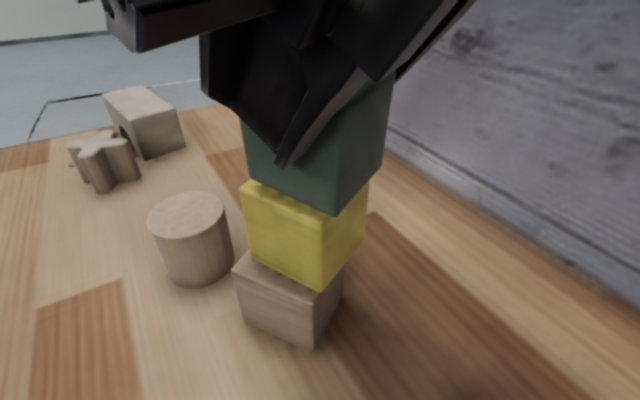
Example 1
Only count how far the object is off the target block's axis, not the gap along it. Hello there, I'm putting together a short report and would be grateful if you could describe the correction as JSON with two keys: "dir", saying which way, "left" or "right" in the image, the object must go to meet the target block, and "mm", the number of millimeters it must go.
{"dir": "left", "mm": 3.1}
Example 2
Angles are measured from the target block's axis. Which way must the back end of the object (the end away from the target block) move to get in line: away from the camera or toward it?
Away from the camera
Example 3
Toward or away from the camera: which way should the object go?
Away from the camera
